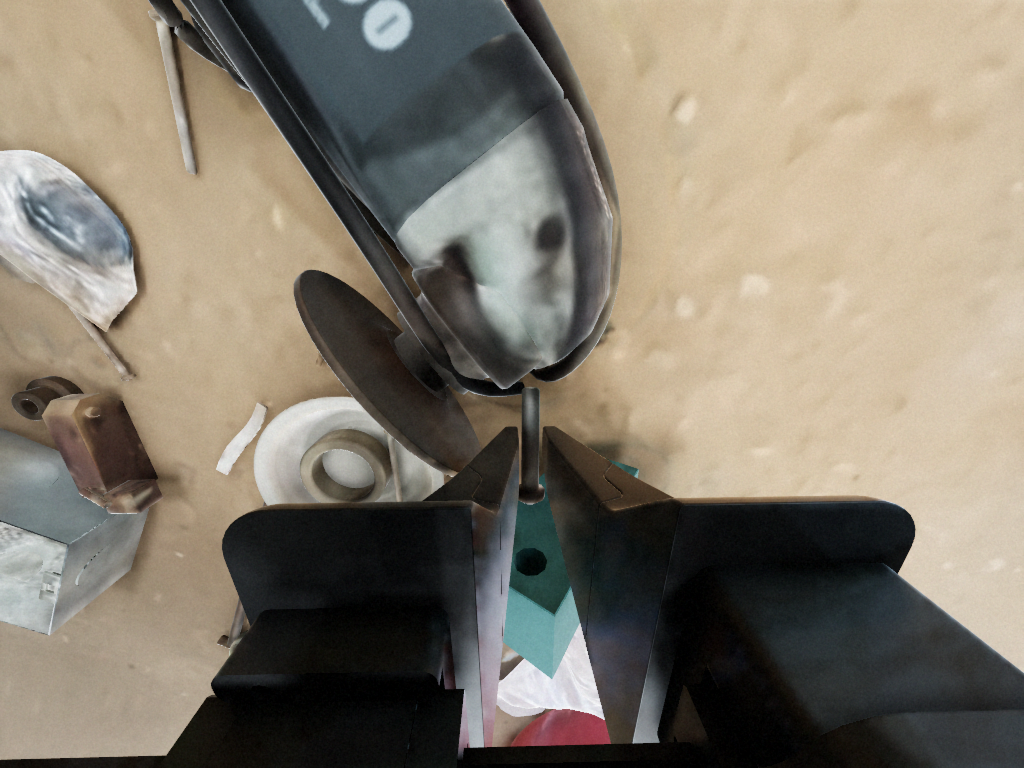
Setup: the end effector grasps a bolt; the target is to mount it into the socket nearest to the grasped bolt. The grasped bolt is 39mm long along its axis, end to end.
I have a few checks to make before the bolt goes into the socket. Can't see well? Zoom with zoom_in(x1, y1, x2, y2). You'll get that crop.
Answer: zoom_in(350, 340, 660, 650)
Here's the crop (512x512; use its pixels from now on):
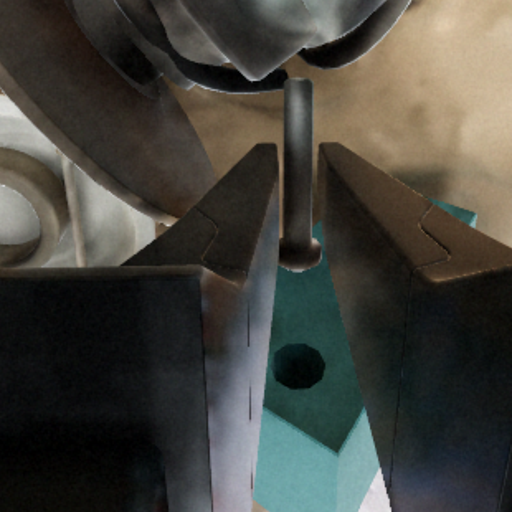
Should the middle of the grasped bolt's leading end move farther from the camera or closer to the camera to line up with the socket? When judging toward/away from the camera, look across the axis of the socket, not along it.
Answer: farther
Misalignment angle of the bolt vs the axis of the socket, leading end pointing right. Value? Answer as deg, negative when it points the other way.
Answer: 0
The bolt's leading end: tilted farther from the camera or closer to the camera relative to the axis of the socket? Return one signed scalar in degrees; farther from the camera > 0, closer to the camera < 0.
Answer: -12
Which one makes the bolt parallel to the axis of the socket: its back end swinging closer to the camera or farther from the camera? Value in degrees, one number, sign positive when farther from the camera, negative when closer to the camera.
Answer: -12
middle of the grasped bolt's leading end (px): (297,264)
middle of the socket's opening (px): (297,365)
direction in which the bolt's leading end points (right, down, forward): [0.00, 0.99, 0.14]
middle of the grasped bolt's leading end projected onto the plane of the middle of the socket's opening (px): (296,379)
